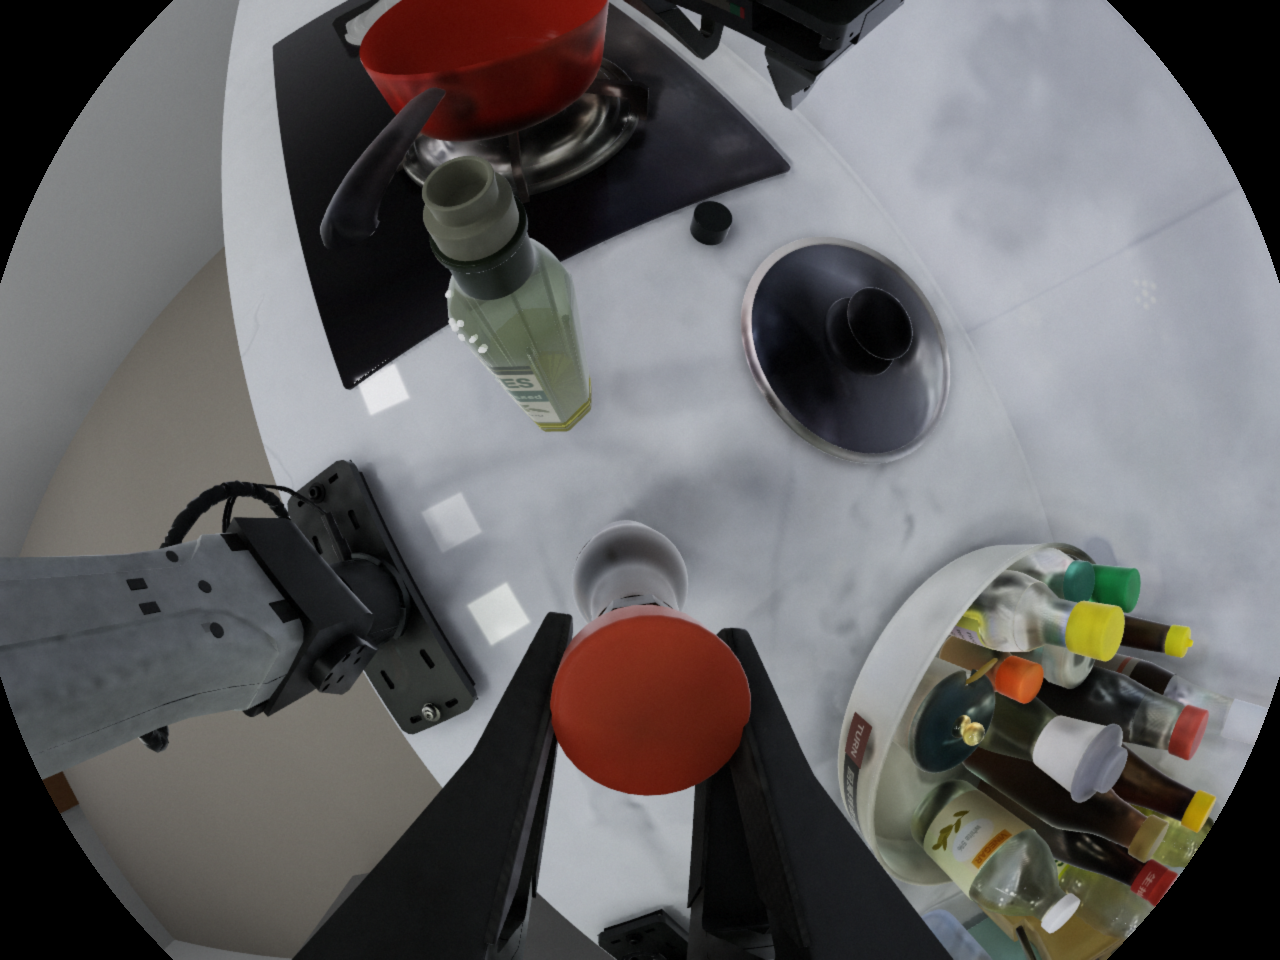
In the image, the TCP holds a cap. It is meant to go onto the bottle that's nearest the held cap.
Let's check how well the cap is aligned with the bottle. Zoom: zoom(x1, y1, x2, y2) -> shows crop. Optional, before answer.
zoom(530, 530, 790, 790)
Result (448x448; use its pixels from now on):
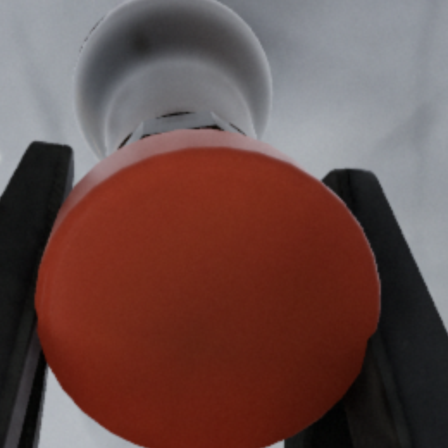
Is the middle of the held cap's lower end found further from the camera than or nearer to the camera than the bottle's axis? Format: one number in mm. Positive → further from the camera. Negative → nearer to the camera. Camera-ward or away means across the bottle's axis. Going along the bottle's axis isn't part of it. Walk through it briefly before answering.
Leading end at (197, 269), bottle at (191, 212)
Gap along the axis ≈ 27.1 mm
Pushed straight on, it lands at (185, 195)
Its miss has a component of 18.1 px nearer to the camera
Scale that way ≈ 6.98 px/mm
Offset = 18.1 / 6.98 = 2.6 mm
Final answer: -2.6
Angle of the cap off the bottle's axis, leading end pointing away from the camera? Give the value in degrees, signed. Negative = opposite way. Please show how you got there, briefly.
If it were straight, the cap would be seen about 22° from end-on
It's seen about 19° from end-on
Its back end leans 22 - 19 = 3° nearer to the camera, so its leading end points further from the camera
Final answer: 3
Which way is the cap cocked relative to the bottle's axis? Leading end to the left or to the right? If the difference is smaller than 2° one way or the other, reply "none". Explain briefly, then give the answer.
Leading end at (197, 269)
10 mm back along its center line: (209, 303)
If it were straight, that would be at (204, 309)
The difference has a component of 5.5 px to the right
At about 11.25 px/mm, that's 5.5 / 11.25 = 0.5 mm
Its back end leans asin(0.5 / 10) = 3° that way, so its leading end points to the left
Final answer: left
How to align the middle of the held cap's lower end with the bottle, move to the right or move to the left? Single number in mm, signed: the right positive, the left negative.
0.4
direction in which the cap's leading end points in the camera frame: [-0.09, 0.12, 0.99]
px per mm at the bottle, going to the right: 7.5
